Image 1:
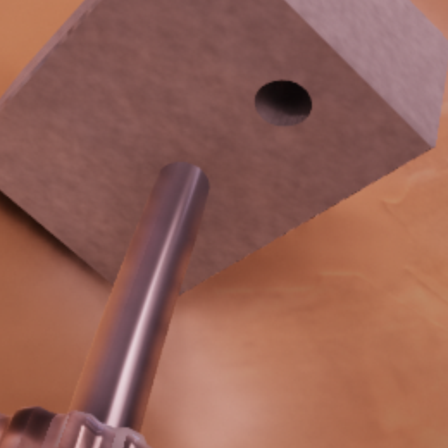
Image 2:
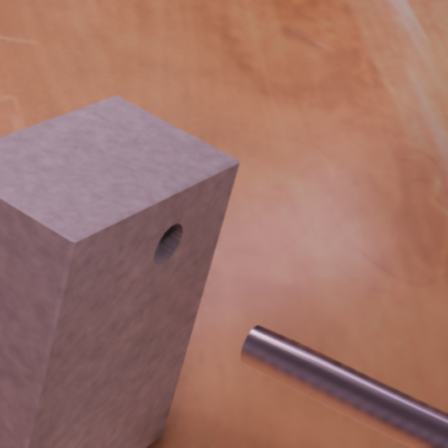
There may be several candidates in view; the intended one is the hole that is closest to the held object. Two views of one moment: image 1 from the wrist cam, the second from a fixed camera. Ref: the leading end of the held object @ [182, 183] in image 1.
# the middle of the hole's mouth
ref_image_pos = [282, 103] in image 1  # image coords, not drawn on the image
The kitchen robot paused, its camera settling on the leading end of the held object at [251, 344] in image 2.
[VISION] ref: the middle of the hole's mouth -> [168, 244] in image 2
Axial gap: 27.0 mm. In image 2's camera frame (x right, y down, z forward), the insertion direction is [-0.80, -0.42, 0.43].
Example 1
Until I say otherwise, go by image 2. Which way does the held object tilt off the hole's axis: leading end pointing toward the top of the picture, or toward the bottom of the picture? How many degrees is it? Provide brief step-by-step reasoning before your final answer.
Leading end at [251, 344]
30 mm back along its center line: [396, 410]
If it were straight, that would be at [388, 427]
The difference has a component of 19.0 px toward the top of the picture
At about 5.68 px/mm, that's 19.0 / 5.68 = 3.3 mm
Its back end leans asin(3.3 / 30) = 6° that way, so its leading end points toward the bottom of the picture
=> Down, 6°
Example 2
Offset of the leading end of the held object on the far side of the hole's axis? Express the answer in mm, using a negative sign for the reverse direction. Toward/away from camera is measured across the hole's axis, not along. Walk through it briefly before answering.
Image 2: leading end at [251, 344], hole at [168, 244]
Image 1: leading end at [182, 183], hole at [282, 103]
Let g be the gap along the axis, d the offset away from image 2's camera, and s the offset downward in image 2
s ≈ 8.4 mm
In image 2 it looks 22.8 mm out along the axis: 0.91 g + 0.41 d - 0.01 s = 22.8
In image 1 it looks 15.0 mm out along the axis: 0.56 g + 0.75 d + 0.36 s = 15.0
Solving: g = 27.1 mm, d = -4.2 mm
=> -4.2
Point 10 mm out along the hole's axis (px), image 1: [269, 138]
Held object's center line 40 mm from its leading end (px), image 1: [119, 391]
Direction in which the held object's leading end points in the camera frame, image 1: [0.28, -0.65, 0.70]
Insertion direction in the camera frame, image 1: [0.37, -0.67, 0.64]
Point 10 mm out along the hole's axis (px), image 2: [208, 267]
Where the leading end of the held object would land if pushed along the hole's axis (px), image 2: [139, 276]
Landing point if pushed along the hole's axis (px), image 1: [228, 85]
